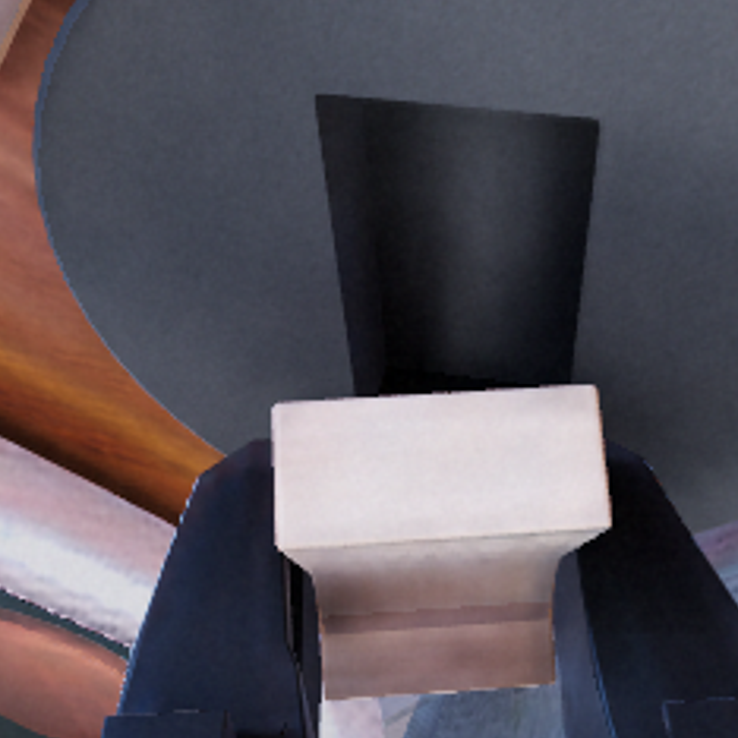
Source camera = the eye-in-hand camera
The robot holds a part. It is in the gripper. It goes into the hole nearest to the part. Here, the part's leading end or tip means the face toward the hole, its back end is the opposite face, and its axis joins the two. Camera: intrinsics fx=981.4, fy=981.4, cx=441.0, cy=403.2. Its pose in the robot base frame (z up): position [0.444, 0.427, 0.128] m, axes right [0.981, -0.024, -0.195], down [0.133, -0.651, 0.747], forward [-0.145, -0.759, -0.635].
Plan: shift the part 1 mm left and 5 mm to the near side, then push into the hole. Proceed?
Not yet. Swing the part's back end 18° left and 25° to the near side, pivoting on its leading end. Twist it 5° counterclockwise, as seen from its back end. Then make that move, and push it straight in.
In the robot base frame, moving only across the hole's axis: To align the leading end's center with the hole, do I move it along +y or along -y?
+y
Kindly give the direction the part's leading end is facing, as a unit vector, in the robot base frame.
[-0.23, 0.45, -0.86]
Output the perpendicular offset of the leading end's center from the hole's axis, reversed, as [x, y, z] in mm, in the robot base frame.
[0.0, 5.3, 0.0]
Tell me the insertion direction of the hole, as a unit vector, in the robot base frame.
[0.00, 0.00, -1.00]
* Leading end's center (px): (428, 454)
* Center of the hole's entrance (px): (457, 314)
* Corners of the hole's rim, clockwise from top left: (313, 92), (600, 118), (560, 473), (361, 445)
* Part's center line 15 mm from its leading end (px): (437, 581)
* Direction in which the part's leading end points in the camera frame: [-0.07, -0.97, 0.24]
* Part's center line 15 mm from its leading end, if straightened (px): (401, 560)
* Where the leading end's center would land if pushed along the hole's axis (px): (457, 343)
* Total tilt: 31°
